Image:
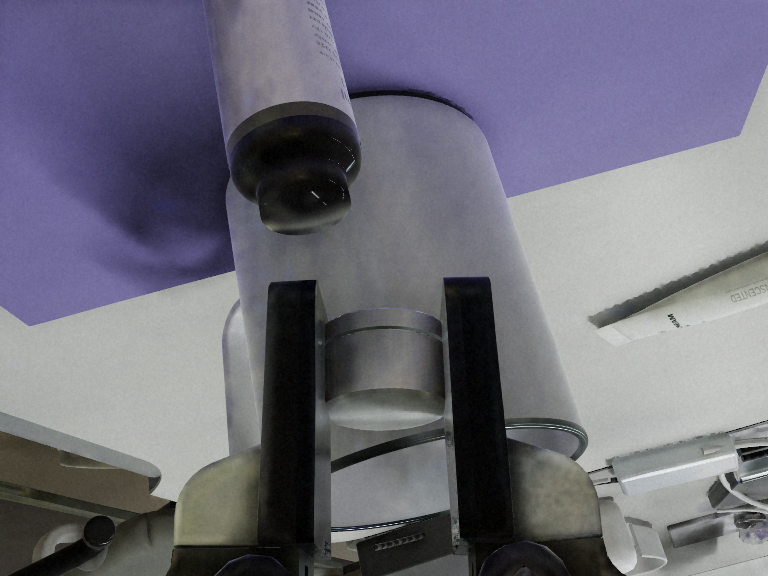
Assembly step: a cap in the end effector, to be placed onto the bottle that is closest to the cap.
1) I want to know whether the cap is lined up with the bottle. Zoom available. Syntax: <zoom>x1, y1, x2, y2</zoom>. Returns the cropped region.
<zoom>120, 80, 530, 490</zoom>
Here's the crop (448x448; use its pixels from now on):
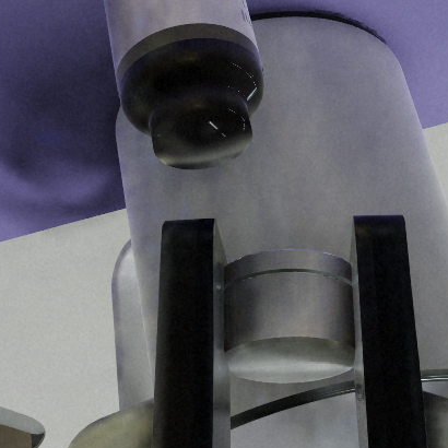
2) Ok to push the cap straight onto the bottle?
Not yet. Swing the cap's tail end 10° right, pivoting on its leading end. Shift the cap 8.3 mm left and 5.0 mm toward the camera. Then push it straight on.
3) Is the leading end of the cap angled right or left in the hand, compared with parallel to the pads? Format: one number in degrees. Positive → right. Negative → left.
0
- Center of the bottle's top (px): (203, 142)
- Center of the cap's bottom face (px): (287, 278)
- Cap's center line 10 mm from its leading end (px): (289, 340)
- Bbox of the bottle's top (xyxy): [153, 112, 252, 169]
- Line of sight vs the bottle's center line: 56°
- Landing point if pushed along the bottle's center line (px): (256, 148)
